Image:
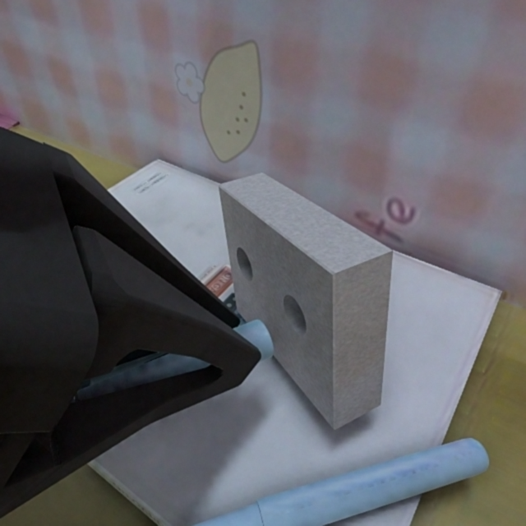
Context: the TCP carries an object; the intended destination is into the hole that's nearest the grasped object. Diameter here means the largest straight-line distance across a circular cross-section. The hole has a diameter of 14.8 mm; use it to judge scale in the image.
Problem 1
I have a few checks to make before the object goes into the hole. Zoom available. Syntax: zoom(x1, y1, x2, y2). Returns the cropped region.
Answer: zoom(120, 300, 310, 490)
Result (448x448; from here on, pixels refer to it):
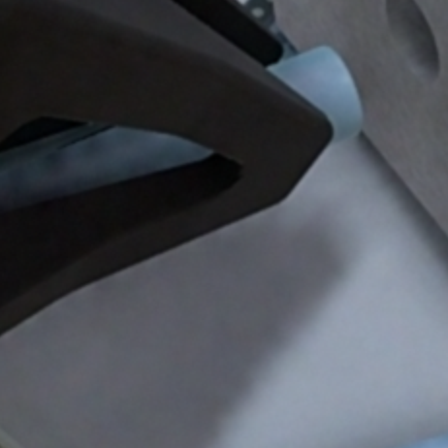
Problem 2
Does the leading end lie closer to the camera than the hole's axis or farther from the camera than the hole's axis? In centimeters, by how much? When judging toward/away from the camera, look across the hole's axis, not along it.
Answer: farther, 0.5 cm
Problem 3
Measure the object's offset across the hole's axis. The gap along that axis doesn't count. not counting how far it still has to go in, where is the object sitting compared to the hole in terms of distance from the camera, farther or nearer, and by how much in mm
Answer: farther, 5 mm
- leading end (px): [341, 89]
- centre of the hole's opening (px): [411, 35]
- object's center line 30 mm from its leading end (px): [146, 170]
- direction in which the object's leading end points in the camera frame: [0.89, -0.31, 0.34]
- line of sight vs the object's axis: 73 deg
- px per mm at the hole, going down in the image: 6.9
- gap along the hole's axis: 1.1 cm
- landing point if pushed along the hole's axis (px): [408, 60]
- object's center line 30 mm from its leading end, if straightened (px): [147, 172]
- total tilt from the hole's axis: 1 deg
